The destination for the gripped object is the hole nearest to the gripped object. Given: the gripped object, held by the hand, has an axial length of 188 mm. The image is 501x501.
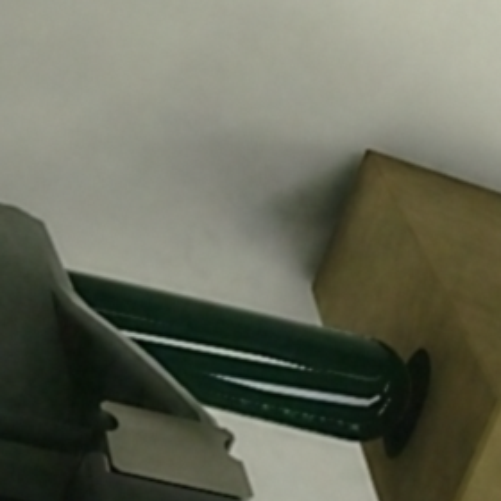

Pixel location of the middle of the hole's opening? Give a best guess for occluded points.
x=406, y=403
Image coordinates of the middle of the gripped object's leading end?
x=402, y=400
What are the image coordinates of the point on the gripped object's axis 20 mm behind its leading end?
x=267, y=367
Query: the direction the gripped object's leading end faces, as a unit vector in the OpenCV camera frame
[0.94, 0.28, 0.20]
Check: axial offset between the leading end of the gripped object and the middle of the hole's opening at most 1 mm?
Yes
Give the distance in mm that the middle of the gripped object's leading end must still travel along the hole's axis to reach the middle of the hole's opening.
1 mm
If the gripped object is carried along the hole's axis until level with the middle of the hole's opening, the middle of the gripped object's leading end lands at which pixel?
x=406, y=401
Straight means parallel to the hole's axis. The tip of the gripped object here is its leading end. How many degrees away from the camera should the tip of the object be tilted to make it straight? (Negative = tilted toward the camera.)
-8.5°
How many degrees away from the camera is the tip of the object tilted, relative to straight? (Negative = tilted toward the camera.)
8.5°
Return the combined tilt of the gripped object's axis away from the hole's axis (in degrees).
9.4
